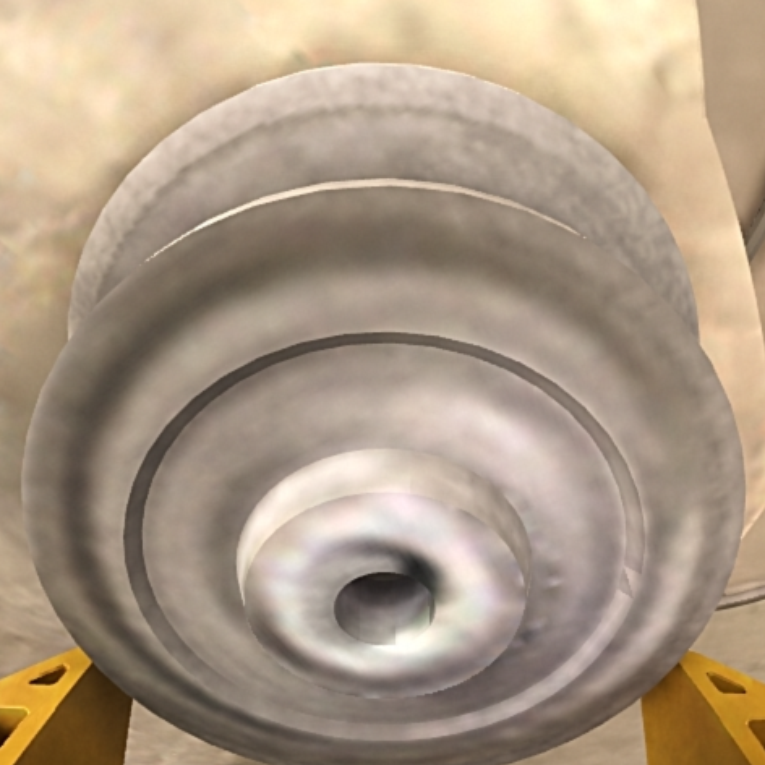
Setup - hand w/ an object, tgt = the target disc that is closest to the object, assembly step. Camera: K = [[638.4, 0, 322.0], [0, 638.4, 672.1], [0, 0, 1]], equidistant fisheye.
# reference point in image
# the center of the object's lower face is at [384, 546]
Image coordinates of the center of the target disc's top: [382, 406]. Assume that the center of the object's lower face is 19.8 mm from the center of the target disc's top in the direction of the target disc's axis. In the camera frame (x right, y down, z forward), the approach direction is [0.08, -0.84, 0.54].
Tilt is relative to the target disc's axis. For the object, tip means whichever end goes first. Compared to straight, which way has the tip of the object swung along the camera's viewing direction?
Away from the camera
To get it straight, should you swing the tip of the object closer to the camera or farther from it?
closer
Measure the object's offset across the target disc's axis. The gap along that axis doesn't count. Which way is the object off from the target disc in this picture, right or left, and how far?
Right, 0.7 mm
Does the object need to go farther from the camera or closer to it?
Closer to the camera, by 10.2 mm.
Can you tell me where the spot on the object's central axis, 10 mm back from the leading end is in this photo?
[384, 594]
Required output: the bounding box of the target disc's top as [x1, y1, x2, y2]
[81, 92, 686, 601]
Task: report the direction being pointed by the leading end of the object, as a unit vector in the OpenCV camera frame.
[0.07, -0.76, 0.65]
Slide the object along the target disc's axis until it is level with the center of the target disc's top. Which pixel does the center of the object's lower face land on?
[386, 459]
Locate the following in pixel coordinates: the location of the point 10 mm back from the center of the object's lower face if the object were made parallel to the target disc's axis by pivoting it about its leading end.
[382, 601]
